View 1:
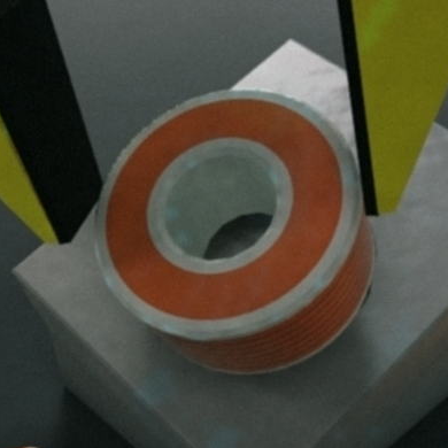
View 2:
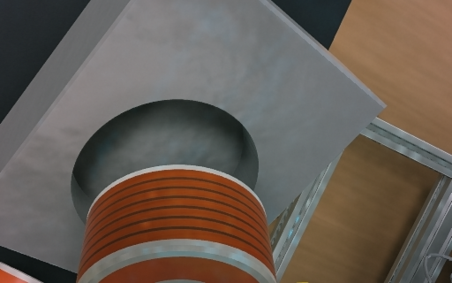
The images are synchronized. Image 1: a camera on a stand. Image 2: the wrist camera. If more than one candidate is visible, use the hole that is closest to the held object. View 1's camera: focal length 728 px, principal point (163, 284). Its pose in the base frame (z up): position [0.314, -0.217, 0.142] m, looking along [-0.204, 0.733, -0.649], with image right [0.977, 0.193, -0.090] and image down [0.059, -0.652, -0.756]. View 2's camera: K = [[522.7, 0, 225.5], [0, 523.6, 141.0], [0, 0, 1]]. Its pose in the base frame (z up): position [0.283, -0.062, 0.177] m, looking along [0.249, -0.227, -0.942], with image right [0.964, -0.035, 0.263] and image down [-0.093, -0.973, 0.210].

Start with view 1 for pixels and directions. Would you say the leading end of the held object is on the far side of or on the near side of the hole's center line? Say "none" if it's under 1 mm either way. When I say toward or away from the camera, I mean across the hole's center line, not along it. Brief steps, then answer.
View 1: leading end at (252, 260), hole at (254, 252)
View 2: leading end at (177, 226), hole at (168, 182)
Let g be the gap along the axis, d the offset away from view 1's camera, and s the offset to the right in view 1
s ≈ -0.5 mm
In view 1 it looks -1.4 mm out along the axis: 0.52 g + 0.85 d = -1.4
In view 2 it looks 11.1 mm out along the axis: 0.62 g - 0.78 d + 0.04 s = 11.1
Solving: g = 9.0 mm, d = -7.1 mm
=> Near side
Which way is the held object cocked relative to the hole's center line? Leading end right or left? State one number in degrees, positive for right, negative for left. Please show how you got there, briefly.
Leading end at (252, 260)
20 mm back along its center line: (223, 212)
If it were straight, that would be at (247, 197)
The difference has a component of 24.9 px left
At about 6.17 px/mm, that's 24.9 / 6.17 = 4.0 mm
Its tail end leans asin(4.0 / 20) = 12° that way, so its leading end points right
=> +12
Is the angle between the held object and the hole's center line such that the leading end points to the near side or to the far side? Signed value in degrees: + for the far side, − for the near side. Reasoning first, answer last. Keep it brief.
Leading end at (252, 260)
20 mm back along its center line: (223, 212)
If it were straight, that would be at (247, 197)
The difference has a component of 11.1 px to the near side
At about 5.04 px/mm, that's 11.1 / 5.04 = 2.2 mm
Its tail end leans asin(2.2 / 20) = 6° that way, so its leading end points to the far side
=> +6
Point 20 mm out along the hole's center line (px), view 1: (249, 194)
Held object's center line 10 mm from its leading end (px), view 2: (177, 260)
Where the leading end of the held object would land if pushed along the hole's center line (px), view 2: (171, 204)
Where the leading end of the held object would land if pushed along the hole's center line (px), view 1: (254, 283)
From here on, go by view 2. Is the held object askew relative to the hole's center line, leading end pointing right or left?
Right
